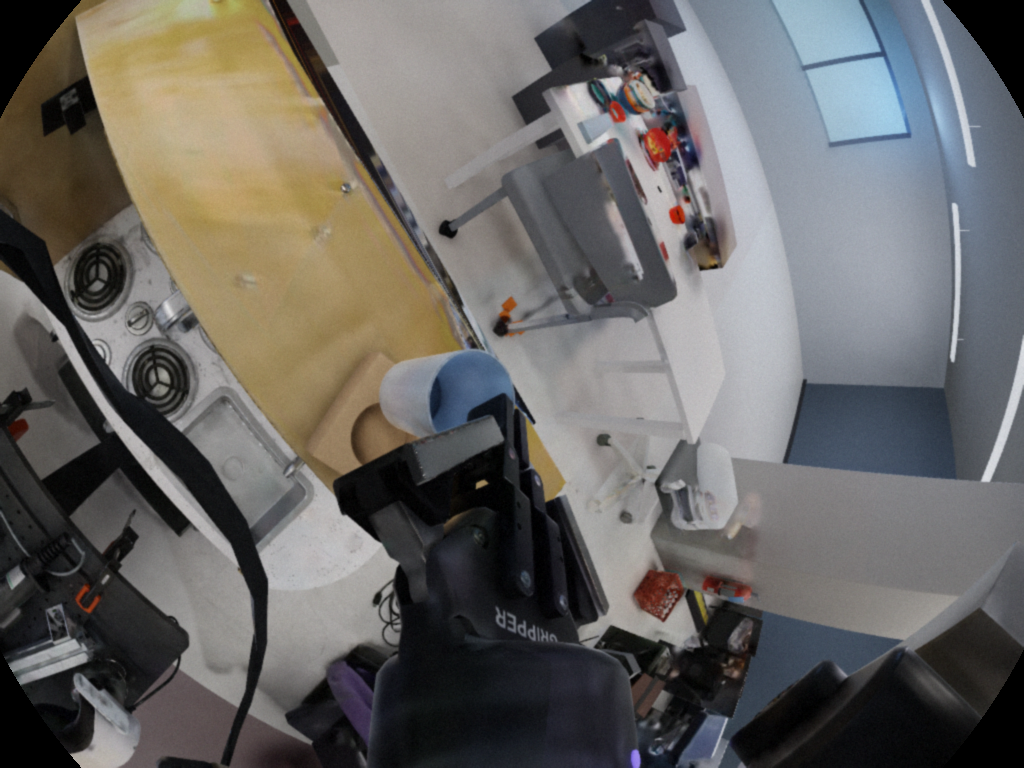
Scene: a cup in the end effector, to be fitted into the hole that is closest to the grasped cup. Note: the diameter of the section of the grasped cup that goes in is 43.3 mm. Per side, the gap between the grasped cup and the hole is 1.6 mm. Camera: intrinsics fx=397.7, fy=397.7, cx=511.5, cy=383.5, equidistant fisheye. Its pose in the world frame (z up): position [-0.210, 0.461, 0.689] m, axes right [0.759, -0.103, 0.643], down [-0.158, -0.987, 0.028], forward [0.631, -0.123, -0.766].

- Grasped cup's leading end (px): [411, 395]
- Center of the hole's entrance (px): [384, 437]
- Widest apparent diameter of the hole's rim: 71 px
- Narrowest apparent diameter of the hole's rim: 65 px
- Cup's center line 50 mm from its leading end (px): [456, 400]
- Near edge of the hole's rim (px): [351, 430]
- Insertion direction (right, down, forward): [-0.64, -0.03, 0.77]
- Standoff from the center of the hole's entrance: 0.0286 m
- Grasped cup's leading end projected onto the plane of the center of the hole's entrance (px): [392, 393]
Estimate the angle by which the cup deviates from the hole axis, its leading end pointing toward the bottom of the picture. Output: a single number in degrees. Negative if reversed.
0
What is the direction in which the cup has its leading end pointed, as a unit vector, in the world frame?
[-0.01, 0.00, -1.00]
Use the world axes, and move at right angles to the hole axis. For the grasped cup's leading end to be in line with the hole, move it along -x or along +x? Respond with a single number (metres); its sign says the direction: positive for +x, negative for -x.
-0.0102
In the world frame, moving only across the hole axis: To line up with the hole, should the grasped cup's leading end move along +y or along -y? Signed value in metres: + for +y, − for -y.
-0.0275
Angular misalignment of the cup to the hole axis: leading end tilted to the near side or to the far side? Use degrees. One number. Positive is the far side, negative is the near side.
-1
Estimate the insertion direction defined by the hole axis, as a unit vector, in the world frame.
[0.00, 0.00, -1.00]
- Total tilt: 1°
